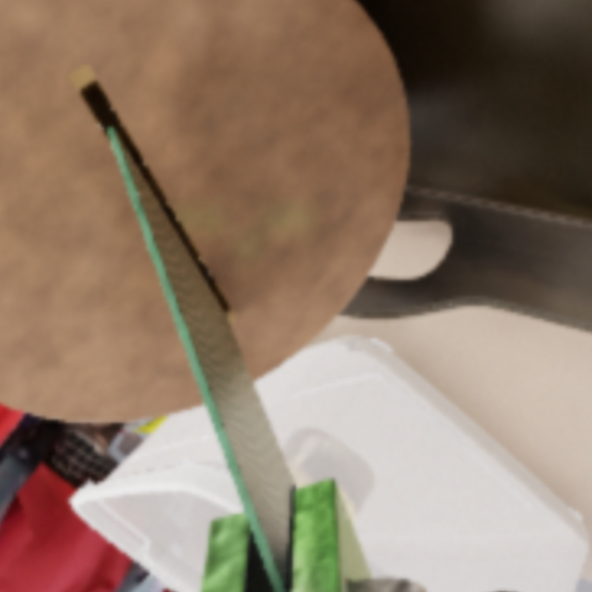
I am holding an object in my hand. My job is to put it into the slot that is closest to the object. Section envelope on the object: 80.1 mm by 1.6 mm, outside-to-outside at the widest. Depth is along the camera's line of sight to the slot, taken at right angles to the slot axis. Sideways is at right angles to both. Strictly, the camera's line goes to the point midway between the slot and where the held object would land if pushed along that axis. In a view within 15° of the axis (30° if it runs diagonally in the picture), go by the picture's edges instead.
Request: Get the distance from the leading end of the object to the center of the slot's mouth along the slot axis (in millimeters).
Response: 7.0 mm
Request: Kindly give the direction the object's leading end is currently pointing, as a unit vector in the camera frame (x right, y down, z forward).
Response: [-0.31, -0.72, 0.62]
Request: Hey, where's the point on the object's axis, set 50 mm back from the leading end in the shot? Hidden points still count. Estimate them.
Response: (233, 386)
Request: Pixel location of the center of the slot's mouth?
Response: (162, 210)
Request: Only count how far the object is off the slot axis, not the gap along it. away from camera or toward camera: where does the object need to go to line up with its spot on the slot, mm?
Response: toward camera, 3.0 mm
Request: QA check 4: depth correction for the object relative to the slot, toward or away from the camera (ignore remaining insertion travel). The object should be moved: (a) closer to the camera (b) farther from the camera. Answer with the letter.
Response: a
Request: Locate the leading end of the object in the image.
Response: (173, 233)
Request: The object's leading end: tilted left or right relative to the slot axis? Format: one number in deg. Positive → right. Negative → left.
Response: 6.8
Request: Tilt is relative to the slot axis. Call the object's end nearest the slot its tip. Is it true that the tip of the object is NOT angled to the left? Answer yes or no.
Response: yes
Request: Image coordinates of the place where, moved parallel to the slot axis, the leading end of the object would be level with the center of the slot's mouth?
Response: (165, 219)
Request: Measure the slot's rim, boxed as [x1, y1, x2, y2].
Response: [78, 79, 231, 318]
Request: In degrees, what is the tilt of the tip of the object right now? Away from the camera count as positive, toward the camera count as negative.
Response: -10.0°
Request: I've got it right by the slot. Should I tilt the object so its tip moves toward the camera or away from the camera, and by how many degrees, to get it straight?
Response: Tip away from the camera, 10.0°
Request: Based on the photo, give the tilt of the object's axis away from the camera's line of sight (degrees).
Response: 46.6°
